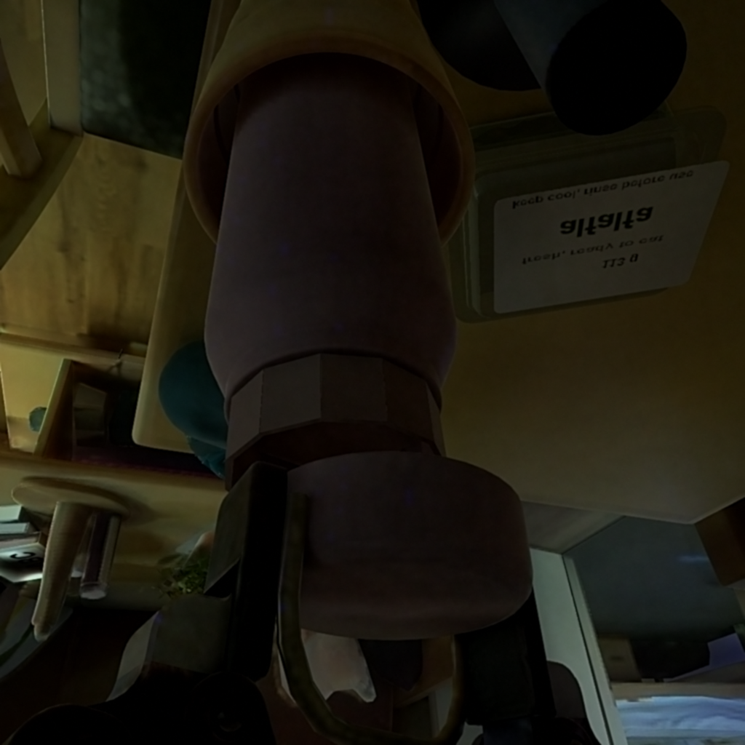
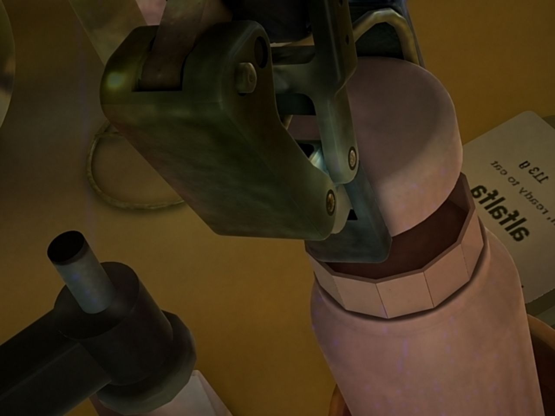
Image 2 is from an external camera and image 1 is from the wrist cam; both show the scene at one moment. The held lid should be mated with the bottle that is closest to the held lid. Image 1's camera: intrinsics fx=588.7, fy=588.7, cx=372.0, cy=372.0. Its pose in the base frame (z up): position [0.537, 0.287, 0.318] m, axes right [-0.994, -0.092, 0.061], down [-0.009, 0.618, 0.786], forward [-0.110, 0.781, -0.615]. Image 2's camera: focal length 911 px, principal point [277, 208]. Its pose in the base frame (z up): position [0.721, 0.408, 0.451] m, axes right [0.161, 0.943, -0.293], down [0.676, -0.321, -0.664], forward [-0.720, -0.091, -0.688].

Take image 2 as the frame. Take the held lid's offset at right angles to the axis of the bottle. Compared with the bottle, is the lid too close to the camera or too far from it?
Too far
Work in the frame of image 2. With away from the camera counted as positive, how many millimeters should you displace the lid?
-11.5 mm
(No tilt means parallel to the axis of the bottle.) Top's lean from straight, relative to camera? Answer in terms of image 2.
4.2° toward the camera.
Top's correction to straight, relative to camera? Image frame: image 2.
4.2° away from the camera.
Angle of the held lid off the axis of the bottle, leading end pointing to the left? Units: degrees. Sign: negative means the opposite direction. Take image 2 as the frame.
0.2
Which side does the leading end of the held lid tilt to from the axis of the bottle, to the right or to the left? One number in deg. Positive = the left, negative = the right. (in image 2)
0.2
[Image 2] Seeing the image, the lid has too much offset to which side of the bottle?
The left
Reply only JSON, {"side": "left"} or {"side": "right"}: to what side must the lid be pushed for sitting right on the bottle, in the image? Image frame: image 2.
{"side": "right"}
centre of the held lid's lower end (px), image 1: [388, 517]
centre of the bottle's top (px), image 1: [336, 479]
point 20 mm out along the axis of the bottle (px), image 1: [338, 562]
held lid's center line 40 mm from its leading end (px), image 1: [389, 720]
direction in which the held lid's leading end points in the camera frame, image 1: [0.01, -0.78, 0.62]
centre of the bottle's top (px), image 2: [385, 212]
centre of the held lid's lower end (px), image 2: [363, 165]
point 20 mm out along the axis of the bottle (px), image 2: [370, 166]
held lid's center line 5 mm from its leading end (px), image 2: [360, 155]
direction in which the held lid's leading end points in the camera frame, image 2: [0.28, 0.61, 0.74]
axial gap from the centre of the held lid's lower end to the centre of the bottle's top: 10.6 mm
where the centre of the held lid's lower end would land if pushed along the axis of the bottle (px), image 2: [371, 189]
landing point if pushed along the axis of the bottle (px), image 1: [384, 475]
